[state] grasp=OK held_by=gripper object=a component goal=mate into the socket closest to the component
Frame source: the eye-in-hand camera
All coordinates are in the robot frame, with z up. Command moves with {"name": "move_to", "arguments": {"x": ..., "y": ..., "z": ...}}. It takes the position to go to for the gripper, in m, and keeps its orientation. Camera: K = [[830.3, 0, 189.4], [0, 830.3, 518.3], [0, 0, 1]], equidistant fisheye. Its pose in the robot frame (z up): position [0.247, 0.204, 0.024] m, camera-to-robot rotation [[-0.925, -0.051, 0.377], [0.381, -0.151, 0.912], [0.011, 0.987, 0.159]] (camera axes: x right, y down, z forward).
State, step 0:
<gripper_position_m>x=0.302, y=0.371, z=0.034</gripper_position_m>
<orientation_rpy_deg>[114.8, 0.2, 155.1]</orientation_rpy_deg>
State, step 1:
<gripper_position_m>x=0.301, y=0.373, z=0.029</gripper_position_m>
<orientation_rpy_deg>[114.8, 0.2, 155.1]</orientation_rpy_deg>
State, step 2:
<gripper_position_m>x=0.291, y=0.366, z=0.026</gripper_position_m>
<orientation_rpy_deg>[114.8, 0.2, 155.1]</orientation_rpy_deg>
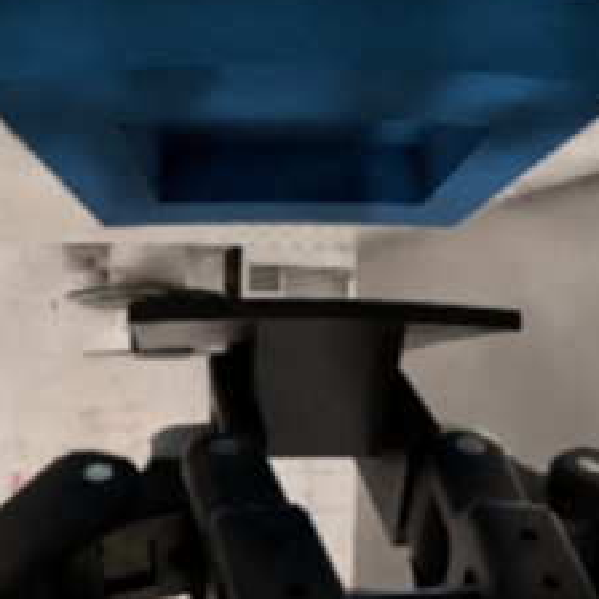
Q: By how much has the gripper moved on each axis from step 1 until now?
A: x=-0.010, y=-0.007, z=-0.003
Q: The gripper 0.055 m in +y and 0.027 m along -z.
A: {"name": "move_to", "arguments": {"x": 0.291, "y": 0.421, "z": -0.001}}
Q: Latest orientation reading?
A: [114.8, 0.2, 155.1]
